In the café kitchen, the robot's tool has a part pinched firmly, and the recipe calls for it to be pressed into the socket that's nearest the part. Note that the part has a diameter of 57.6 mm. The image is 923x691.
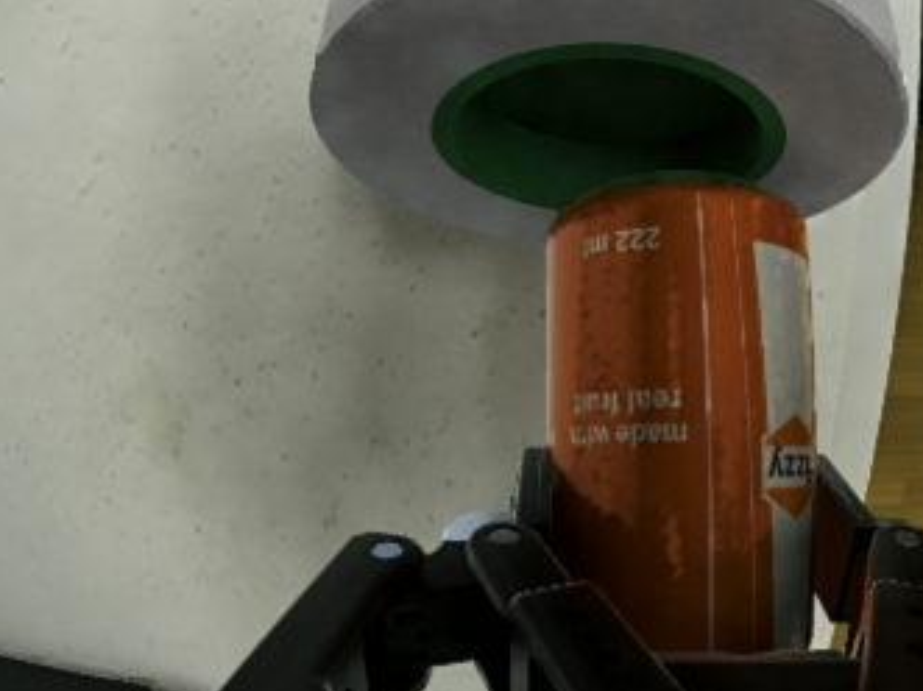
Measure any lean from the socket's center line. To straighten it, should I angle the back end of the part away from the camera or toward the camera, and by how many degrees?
Toward the camera, 4 degrees
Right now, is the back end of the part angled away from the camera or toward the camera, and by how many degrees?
Away from the camera, 4 degrees
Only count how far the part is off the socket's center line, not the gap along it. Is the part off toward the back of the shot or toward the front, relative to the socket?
Toward the back
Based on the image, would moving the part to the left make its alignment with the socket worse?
No
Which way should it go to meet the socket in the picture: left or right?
Left
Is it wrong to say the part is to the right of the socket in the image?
No
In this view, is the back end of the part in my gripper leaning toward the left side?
No
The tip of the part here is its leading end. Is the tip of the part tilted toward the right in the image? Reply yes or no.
no
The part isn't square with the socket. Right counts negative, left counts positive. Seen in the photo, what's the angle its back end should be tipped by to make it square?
2°
